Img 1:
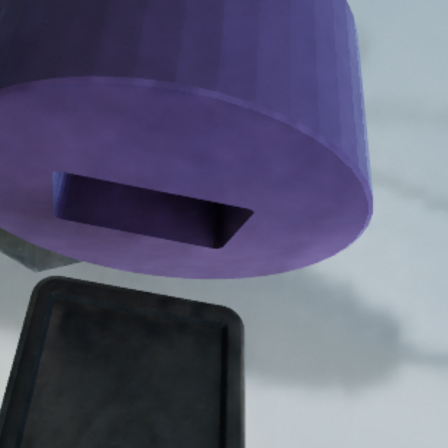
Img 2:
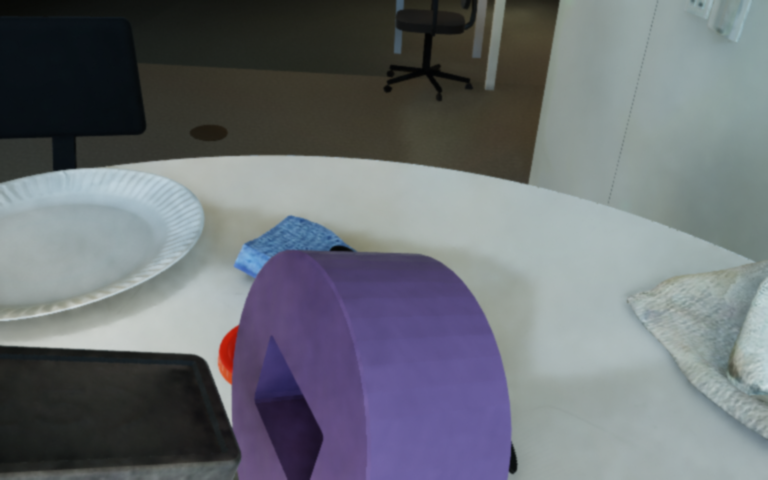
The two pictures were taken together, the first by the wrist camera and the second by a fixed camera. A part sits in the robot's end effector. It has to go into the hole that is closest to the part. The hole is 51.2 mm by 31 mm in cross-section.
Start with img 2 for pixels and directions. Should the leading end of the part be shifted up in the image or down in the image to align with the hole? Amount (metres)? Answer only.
0.004 m up
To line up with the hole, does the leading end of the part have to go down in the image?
No
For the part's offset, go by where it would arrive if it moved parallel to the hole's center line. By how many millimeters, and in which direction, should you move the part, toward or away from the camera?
3 mm toward the camera
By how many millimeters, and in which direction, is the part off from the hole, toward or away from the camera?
3 mm away from the camera
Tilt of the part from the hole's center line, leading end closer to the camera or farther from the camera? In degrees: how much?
5.4 degrees farther
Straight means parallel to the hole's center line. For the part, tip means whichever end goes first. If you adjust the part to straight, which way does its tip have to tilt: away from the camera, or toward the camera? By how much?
Toward the camera, 5.4 degrees
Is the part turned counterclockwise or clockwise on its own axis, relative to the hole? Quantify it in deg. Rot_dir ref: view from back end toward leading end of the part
0.0 degrees
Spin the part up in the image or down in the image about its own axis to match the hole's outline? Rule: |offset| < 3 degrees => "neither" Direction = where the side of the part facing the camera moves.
neither
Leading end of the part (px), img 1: (133, 309)
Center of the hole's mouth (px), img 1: (145, 214)
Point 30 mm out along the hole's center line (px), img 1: (128, 326)
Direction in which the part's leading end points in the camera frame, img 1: [0.13, -0.80, 0.59]
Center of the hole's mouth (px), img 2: (284, 415)
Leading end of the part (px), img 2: (210, 438)
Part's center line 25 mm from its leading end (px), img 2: (130, 441)
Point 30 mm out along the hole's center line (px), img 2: (195, 426)
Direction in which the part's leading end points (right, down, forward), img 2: [0.81, 0.14, 0.58]
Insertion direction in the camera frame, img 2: [0.85, 0.04, 0.52]
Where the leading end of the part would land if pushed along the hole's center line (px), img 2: (282, 429)
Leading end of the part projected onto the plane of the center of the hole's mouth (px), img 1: (147, 221)
